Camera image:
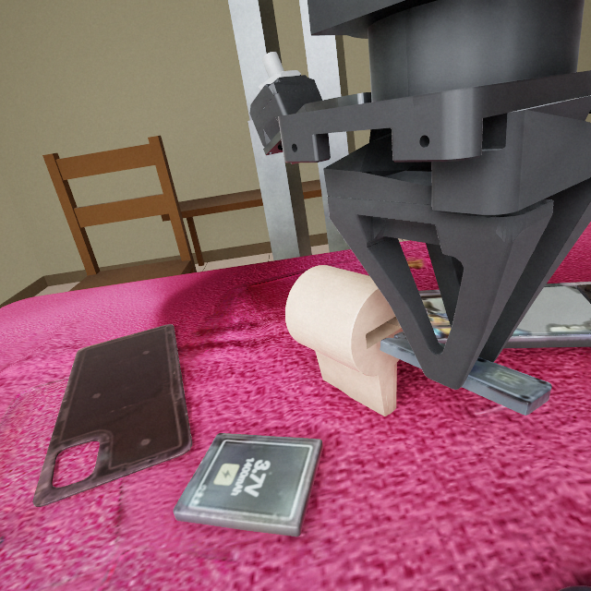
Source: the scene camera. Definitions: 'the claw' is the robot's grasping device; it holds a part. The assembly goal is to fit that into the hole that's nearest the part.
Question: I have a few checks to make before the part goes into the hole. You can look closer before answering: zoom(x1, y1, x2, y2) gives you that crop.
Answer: zoom(291, 250, 591, 550)
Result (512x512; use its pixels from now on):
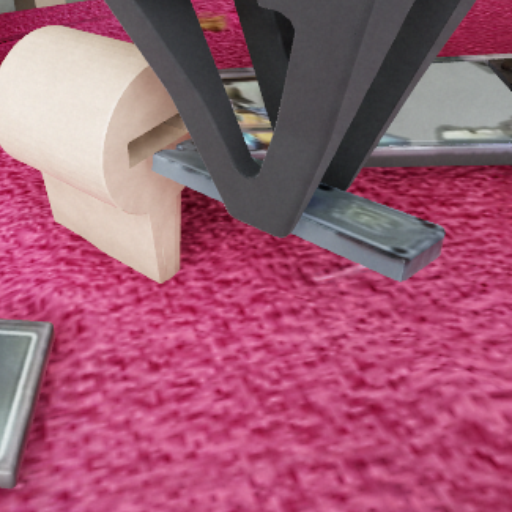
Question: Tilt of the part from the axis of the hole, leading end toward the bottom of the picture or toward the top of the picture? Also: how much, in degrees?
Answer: 1° up
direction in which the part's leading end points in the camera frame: [-0.62, -0.24, 0.75]
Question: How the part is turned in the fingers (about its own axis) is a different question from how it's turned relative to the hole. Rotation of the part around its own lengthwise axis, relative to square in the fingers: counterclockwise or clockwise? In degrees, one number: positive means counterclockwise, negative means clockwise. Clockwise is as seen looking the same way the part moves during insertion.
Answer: -11
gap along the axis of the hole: 0.0041 m
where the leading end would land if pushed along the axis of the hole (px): (160, 146)
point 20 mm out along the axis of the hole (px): (222, 159)
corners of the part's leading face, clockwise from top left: (150, 150), (194, 136), (192, 152), (148, 166)
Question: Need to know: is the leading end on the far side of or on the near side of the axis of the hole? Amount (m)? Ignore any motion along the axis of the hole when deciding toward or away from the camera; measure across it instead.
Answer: 0.0015 m to the far side
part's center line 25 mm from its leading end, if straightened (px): (253, 182)
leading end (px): (172, 151)
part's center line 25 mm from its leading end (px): (252, 183)
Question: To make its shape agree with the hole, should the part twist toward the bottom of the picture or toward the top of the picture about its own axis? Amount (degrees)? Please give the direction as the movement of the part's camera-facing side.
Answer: 13° down
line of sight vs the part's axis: 55°
